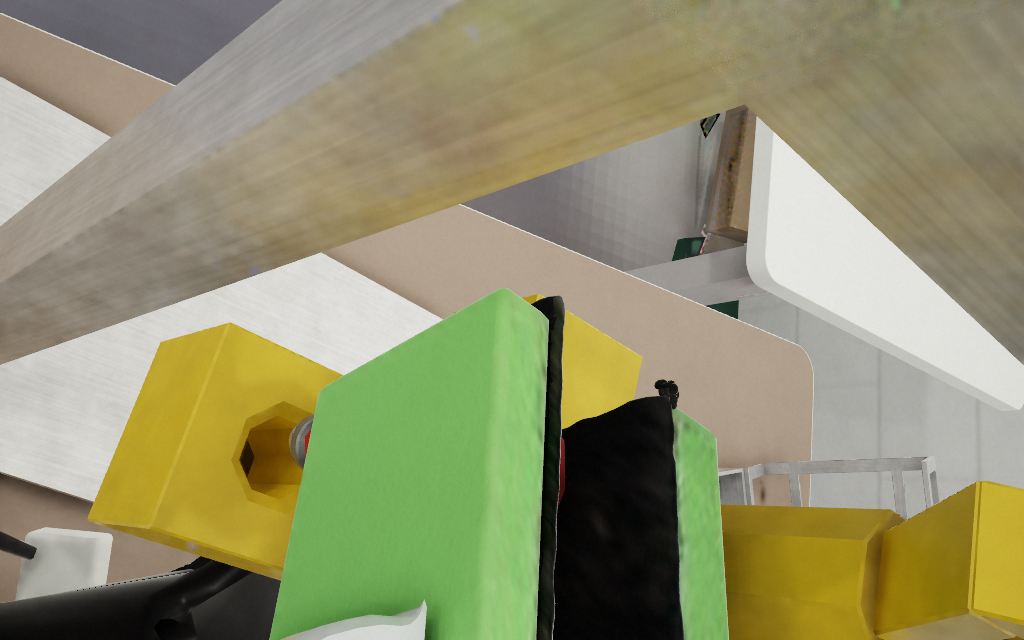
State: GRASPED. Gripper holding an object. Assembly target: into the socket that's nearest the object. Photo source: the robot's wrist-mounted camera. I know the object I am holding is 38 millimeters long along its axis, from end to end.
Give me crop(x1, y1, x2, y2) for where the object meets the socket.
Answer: crop(160, 330, 390, 560)
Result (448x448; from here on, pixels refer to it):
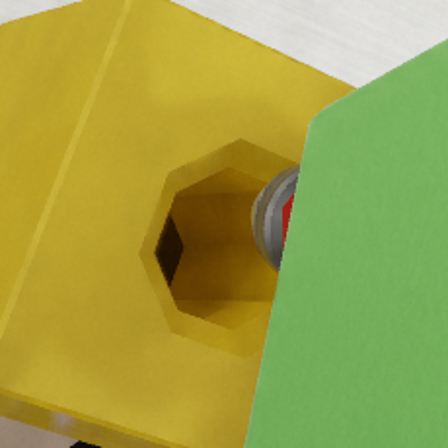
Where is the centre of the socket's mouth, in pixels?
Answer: (242, 247)
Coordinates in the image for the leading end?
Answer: (278, 213)
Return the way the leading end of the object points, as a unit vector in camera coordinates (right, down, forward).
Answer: [-0.61, -0.02, 0.79]
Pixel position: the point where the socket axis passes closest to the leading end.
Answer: (249, 247)
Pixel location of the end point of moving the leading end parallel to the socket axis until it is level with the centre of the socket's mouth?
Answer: (272, 213)
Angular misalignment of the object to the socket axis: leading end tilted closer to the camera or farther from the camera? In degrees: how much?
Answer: 3° farther
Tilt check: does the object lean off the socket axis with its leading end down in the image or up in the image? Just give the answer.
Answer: up
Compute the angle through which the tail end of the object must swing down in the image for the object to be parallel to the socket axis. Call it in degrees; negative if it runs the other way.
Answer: -8
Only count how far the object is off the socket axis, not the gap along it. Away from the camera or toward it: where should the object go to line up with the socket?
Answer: Toward it
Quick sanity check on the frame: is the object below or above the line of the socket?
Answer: Above
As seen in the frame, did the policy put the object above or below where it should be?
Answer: Above
